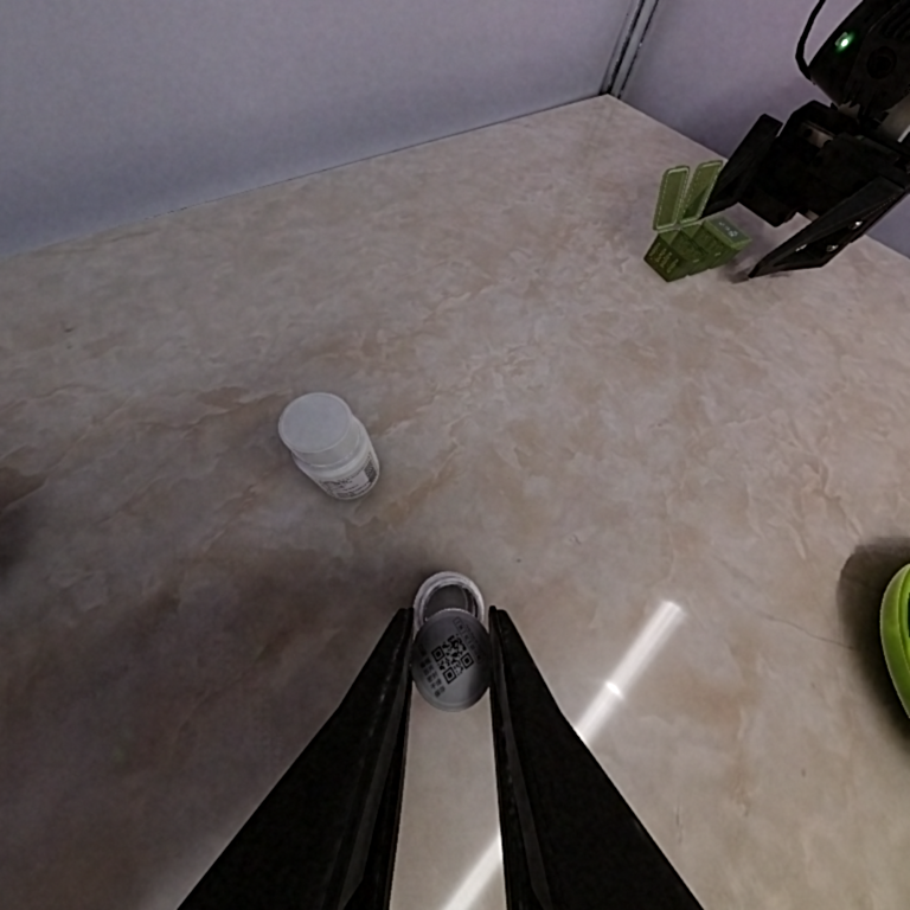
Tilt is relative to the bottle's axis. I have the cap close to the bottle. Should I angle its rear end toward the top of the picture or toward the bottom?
Bottom

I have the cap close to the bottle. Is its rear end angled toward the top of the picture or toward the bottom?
Top

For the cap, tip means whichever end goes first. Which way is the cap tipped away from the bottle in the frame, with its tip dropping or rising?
dropping

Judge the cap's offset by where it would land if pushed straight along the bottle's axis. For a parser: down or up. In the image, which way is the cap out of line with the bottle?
down

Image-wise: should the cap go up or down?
Up

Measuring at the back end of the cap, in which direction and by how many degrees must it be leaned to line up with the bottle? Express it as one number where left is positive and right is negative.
-6°

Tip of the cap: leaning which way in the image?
Right

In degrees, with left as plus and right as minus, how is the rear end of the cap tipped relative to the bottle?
+6°
